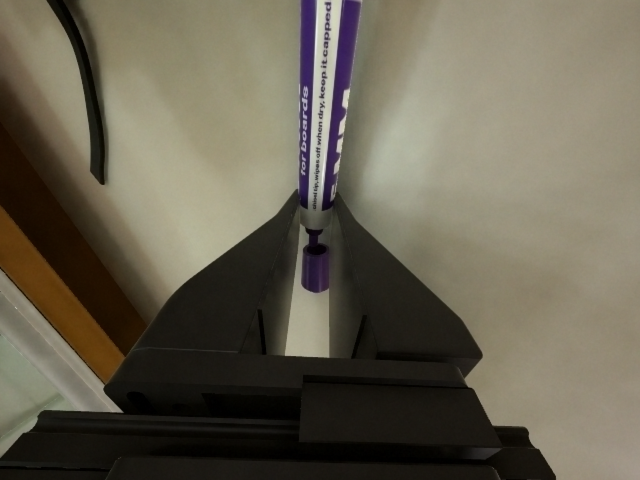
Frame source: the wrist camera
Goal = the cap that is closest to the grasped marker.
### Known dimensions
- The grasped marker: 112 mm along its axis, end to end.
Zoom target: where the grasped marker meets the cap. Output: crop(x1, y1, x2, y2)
crop(250, 200, 350, 300)
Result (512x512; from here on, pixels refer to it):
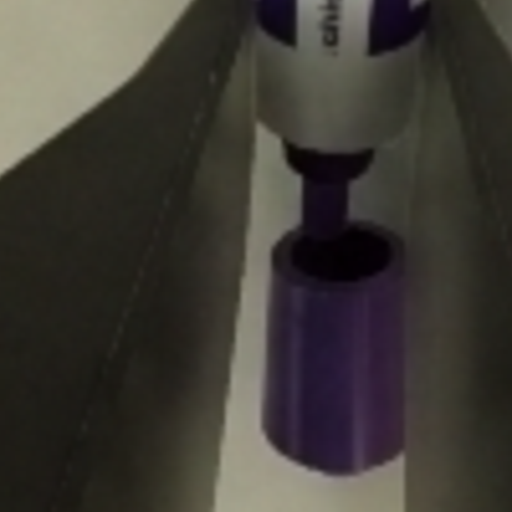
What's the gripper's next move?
Swing the grasped marker's tail end 3° to the left and 14° further from the camera, pivoting on its leading end. Shift the grasped marker 2.3 mm nearer to the camera. Then slide it straight in.
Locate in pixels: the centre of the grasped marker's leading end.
(322, 236)
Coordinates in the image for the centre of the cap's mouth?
(341, 252)
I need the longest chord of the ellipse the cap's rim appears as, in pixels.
104 px
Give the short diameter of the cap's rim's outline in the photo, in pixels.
55 px
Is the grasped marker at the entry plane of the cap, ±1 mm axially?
yes
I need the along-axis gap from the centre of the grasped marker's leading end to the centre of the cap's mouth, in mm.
0.6 mm
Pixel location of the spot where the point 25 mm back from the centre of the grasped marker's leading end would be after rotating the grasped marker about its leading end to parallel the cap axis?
(321, 18)
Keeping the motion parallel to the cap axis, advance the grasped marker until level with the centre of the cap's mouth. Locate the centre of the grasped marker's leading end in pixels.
(322, 241)
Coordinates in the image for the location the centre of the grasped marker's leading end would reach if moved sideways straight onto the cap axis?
(341, 247)
